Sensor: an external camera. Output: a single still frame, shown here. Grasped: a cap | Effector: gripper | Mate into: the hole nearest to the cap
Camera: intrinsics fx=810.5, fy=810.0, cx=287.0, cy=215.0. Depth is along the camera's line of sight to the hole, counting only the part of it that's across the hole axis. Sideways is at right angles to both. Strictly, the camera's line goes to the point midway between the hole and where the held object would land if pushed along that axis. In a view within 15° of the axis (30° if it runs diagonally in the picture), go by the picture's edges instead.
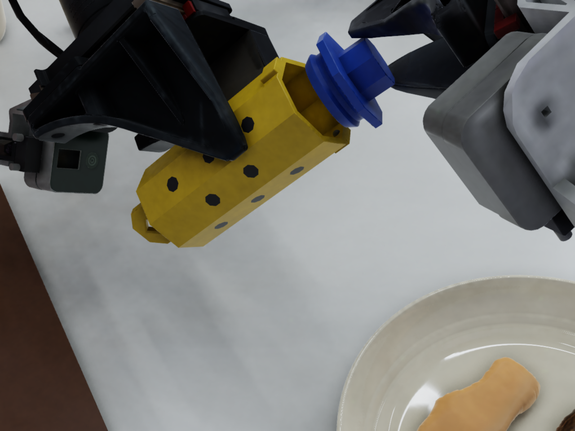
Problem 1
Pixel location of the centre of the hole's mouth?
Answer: [314, 100]

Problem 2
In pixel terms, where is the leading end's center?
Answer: [327, 95]

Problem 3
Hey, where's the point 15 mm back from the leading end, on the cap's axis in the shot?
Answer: [354, 77]

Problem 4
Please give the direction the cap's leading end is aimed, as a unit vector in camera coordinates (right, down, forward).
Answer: [-0.80, 0.51, 0.31]

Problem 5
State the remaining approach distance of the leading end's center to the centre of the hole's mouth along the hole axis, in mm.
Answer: 6 mm

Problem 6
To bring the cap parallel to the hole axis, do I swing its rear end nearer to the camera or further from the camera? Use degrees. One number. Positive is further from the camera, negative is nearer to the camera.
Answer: -11
